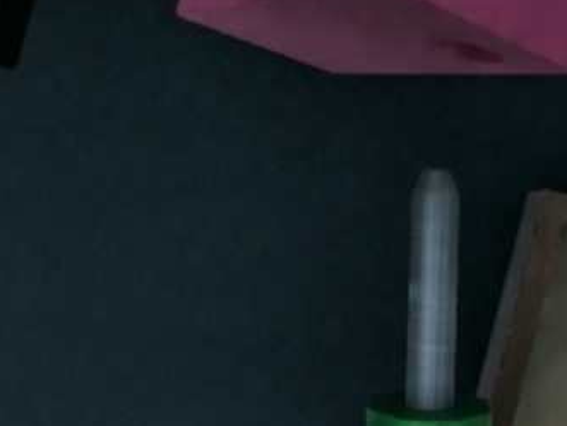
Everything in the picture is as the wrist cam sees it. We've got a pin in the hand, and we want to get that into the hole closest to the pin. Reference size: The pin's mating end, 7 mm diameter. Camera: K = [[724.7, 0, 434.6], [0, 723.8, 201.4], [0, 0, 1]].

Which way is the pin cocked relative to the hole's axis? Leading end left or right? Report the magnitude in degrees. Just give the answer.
left, 13 deg
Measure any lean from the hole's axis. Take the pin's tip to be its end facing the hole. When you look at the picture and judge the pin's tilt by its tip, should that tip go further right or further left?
The tip should go further right.
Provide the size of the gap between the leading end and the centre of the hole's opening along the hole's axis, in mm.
17.8 mm
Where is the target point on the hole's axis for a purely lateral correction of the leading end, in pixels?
(438, 169)
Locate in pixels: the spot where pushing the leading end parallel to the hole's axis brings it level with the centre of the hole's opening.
(465, 55)
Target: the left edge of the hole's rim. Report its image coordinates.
(434, 43)
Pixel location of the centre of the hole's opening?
(469, 52)
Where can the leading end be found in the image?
(436, 169)
